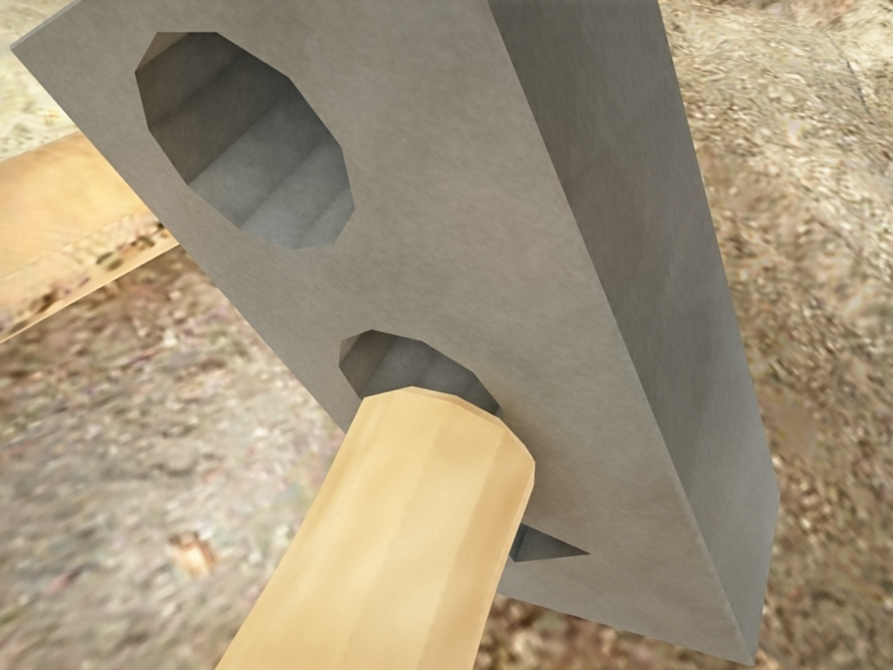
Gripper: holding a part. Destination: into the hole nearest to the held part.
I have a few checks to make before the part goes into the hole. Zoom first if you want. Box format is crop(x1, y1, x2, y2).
crop(180, 160, 690, 670)
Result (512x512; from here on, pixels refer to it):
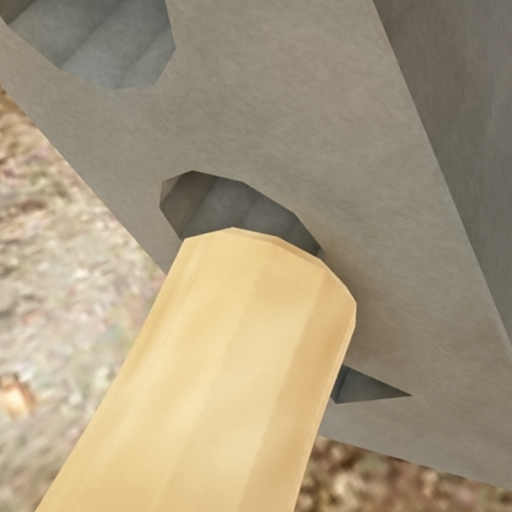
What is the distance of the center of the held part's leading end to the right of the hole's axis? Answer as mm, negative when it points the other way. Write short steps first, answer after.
Leading end at (272,274), hole at (239,236)
Gap along the axis ≈ 6.1 mm
Pushed straight in, it lands at (286,246)
Its miss has a component of 45.9 px to the right
Scale that way ≈ 5.48 px/mm
Offset = 45.9 / 5.48 = 8.4 mm
Answer: 8.4
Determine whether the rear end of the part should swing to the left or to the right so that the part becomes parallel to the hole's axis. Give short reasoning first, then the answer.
Leading end at (272,274)
30 mm back along its center line: (200,444)
If it were straight, that would be at (188,437)
The difference has a component of 14.2 px to the right
At about 6.74 px/mm, that's 14.2 / 6.74 = 2.1 mm
Its rear end leans asin(2.1 / 30) = 4° that way, so its leading end points to the left
Answer: left
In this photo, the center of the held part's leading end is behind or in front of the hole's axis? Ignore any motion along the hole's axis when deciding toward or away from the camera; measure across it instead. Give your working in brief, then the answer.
Leading end at (272,274), hole at (239,236)
Gap along the axis ≈ 6.1 mm
Pushed straight in, it lands at (286,246)
Its miss has a component of 12.9 px toward the viewer
Scale that way ≈ 2.6 px/mm
Offset = 12.9 / 2.6 = 5.0 mm
Answer: in front
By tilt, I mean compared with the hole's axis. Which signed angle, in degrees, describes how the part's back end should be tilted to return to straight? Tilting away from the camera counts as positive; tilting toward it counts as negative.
-2°
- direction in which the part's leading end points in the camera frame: [0.36, -0.77, 0.53]
